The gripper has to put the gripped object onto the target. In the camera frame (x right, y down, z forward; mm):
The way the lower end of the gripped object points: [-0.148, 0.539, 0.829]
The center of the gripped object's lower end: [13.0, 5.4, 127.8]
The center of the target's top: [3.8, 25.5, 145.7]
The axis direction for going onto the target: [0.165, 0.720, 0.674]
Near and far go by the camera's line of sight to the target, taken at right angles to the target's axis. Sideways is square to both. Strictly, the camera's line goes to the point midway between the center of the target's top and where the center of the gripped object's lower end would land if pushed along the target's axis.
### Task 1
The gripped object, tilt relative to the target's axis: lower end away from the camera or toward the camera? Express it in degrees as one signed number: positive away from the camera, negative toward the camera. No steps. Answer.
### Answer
16
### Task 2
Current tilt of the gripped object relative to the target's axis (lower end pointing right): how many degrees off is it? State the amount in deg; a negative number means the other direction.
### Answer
-16
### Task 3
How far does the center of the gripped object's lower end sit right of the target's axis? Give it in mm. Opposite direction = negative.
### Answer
13.6
